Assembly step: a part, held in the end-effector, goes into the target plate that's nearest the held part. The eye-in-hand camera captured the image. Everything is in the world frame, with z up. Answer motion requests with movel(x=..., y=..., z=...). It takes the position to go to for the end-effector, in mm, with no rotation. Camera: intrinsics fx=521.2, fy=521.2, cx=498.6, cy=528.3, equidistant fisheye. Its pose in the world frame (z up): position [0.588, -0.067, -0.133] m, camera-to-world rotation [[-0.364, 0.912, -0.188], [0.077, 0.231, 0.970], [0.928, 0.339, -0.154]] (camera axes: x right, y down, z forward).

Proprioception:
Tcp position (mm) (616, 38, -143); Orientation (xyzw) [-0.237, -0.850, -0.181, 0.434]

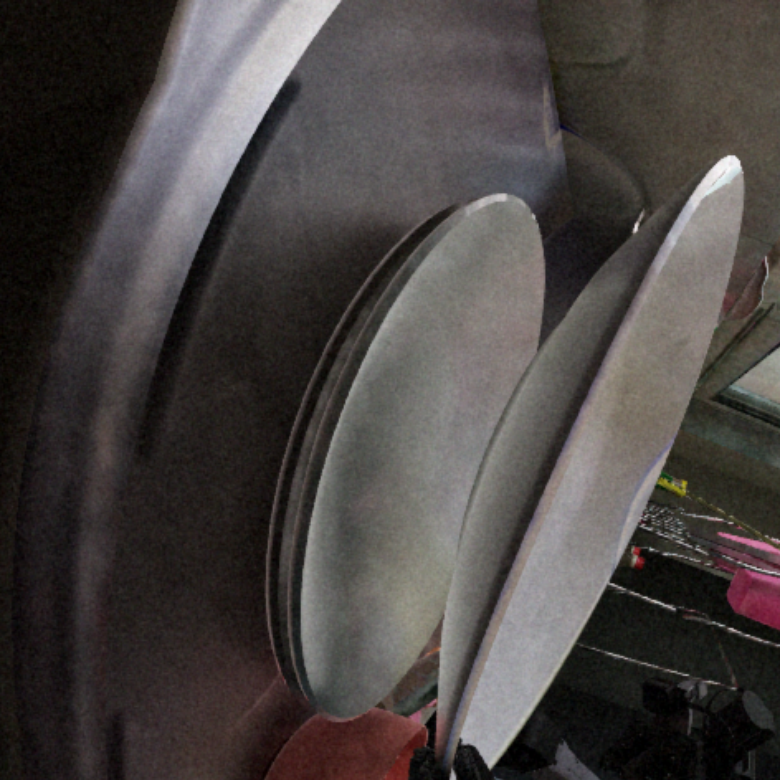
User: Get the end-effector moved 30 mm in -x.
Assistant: movel(x=586, y=38, z=-143)
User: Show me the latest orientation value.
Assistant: [-0.237, -0.850, -0.181, 0.434]
